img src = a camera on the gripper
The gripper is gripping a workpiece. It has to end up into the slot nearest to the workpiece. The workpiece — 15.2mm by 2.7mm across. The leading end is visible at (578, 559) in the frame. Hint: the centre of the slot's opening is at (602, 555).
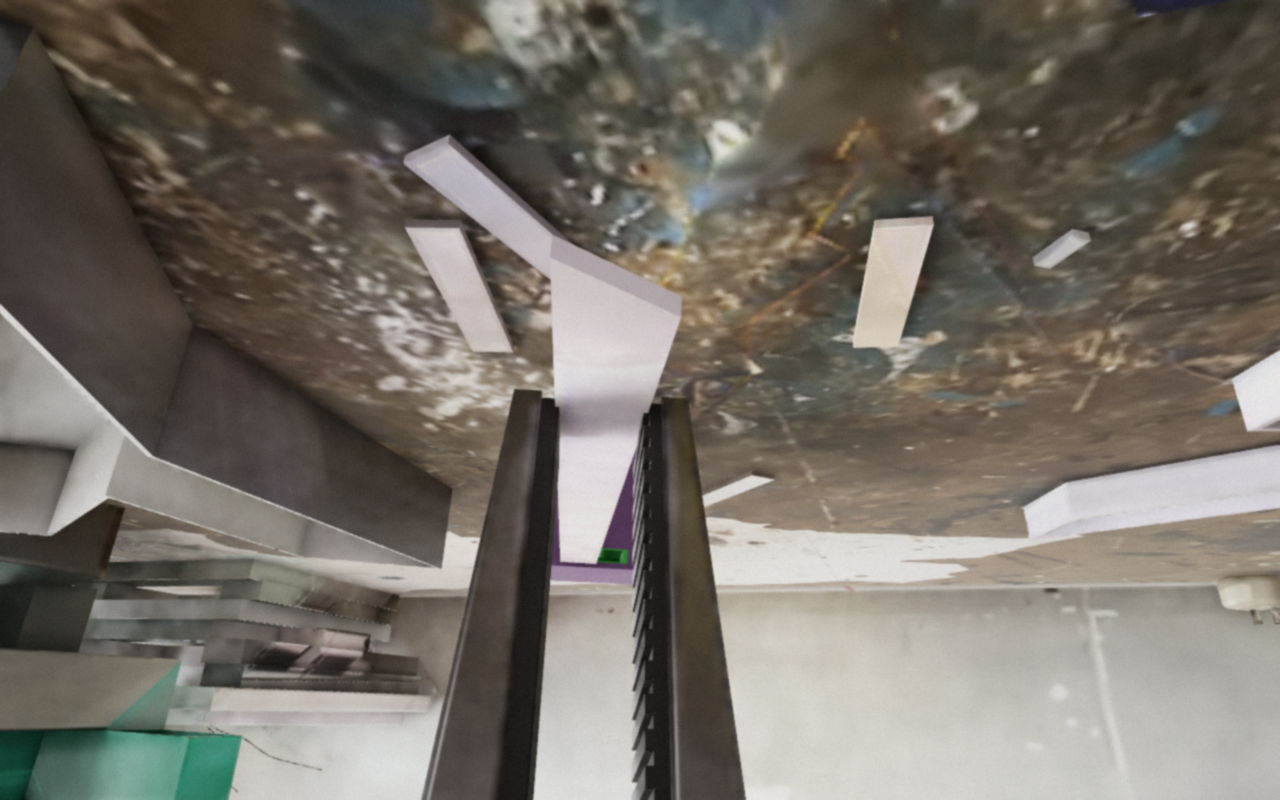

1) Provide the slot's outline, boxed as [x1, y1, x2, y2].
[582, 548, 622, 562]
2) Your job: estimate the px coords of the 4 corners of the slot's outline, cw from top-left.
(583, 548), (622, 550), (622, 562), (582, 559)
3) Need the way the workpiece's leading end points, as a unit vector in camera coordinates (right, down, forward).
[-0.10, 0.33, 0.94]
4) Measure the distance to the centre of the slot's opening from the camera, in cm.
32.6 cm
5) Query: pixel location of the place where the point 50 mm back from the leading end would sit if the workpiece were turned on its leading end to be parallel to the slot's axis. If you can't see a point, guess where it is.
(581, 535)
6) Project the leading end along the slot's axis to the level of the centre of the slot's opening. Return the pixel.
(578, 561)
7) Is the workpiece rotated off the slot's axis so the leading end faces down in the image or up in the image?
up
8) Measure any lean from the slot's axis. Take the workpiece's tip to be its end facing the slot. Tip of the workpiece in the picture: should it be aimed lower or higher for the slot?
lower
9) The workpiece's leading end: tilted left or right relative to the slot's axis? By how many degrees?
right, 0.1 deg
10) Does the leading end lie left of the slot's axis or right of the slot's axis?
left
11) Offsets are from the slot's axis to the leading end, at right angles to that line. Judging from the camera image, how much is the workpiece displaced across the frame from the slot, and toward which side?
10.5 mm toward the left
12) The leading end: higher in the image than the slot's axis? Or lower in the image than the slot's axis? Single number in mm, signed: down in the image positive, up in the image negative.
2.8
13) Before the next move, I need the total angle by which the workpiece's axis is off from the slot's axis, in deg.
2.8 deg
